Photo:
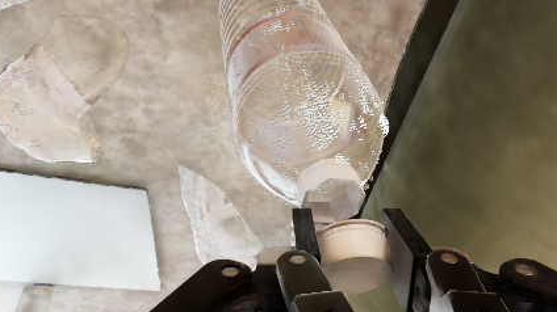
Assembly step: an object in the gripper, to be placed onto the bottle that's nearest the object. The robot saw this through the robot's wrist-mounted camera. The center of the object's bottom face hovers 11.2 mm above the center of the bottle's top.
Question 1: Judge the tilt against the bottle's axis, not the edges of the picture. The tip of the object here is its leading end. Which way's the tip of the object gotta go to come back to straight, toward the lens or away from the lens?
Away
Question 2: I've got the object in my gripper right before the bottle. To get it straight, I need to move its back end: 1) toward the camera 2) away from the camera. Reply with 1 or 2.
1
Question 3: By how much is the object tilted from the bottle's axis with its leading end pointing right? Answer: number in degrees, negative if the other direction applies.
5
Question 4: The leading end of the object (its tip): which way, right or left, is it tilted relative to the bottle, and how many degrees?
Right, 5°
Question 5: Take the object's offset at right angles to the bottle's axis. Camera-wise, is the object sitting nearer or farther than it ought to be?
farther
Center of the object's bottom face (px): (347, 243)
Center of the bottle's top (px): (332, 203)
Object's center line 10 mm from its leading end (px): (352, 267)
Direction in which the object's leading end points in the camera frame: [-0.09, -0.74, 0.66]
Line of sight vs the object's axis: 58 degrees
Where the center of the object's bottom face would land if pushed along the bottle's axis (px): (339, 221)
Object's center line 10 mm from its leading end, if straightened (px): (354, 264)
